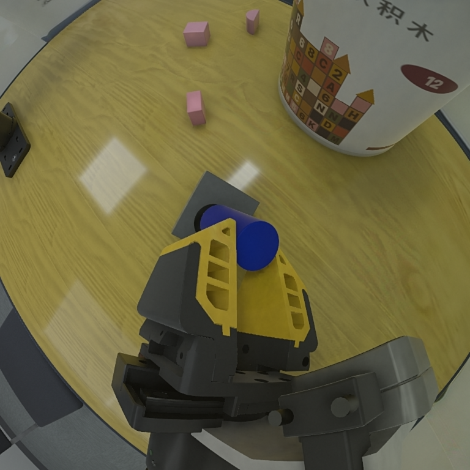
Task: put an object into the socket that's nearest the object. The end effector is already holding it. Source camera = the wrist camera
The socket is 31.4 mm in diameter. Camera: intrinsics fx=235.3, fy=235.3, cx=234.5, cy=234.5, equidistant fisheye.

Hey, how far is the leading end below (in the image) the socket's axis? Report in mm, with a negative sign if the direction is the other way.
-1.6
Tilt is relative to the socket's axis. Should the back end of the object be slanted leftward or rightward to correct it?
It should be slanted leftward.
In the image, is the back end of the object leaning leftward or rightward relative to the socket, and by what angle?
Rightward, 11°
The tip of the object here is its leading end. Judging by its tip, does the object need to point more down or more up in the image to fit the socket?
down
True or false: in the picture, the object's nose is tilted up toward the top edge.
True
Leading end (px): (217, 223)
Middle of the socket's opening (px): (213, 223)
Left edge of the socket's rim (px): (193, 224)
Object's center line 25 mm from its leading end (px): (232, 231)
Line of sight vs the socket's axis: 11°
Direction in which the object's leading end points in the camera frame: [-0.44, -0.26, 0.86]
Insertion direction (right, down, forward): [-0.25, -0.16, 0.95]
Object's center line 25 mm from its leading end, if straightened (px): (224, 227)
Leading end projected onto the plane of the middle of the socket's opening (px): (214, 221)
